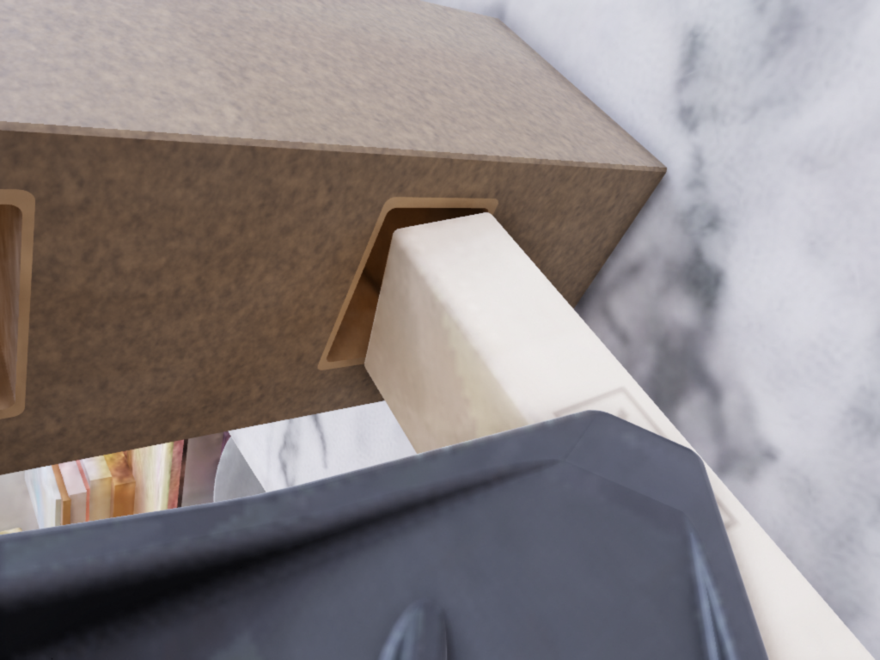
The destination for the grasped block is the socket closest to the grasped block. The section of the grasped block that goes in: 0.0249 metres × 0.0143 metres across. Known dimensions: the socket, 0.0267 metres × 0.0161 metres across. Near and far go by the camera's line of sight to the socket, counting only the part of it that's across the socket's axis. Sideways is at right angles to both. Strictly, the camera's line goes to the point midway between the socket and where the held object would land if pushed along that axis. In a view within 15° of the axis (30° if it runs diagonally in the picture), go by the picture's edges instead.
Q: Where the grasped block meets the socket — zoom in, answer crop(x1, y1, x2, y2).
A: crop(210, 100, 620, 510)
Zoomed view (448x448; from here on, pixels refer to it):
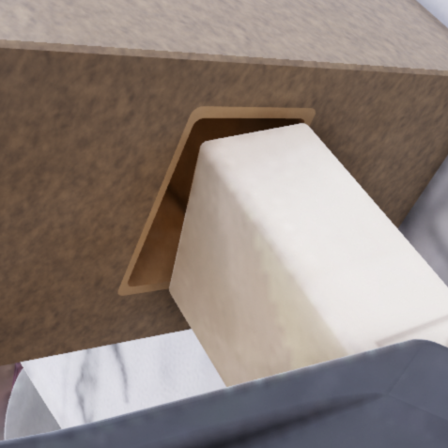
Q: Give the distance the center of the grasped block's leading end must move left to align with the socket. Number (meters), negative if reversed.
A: 0.0016
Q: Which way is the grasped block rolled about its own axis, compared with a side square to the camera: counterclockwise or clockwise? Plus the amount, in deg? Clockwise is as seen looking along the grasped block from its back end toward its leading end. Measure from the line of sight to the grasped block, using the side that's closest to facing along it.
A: Clockwise, 36°
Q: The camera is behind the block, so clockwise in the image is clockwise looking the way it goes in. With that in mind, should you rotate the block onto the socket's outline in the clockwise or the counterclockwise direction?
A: Rotate it in the clockwise direction.
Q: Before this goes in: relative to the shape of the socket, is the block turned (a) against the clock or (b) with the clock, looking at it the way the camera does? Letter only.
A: a
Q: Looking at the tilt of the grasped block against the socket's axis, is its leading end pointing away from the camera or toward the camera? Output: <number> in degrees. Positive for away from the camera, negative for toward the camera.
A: 1
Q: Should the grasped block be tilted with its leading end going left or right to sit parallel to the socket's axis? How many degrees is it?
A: 0°
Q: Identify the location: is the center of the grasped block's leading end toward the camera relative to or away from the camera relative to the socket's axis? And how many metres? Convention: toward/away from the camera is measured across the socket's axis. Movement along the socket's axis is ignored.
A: Toward, 0.0003 m
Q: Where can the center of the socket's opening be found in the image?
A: (213, 205)
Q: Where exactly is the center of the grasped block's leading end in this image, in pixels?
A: (232, 209)
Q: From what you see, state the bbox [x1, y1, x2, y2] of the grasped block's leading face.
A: [165, 118, 306, 290]
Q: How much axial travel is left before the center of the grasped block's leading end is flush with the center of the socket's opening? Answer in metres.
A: 0.0023 m
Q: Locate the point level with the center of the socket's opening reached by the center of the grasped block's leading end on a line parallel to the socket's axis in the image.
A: (223, 196)
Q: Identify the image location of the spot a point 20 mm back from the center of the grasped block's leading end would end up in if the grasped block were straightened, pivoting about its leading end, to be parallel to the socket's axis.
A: (321, 333)
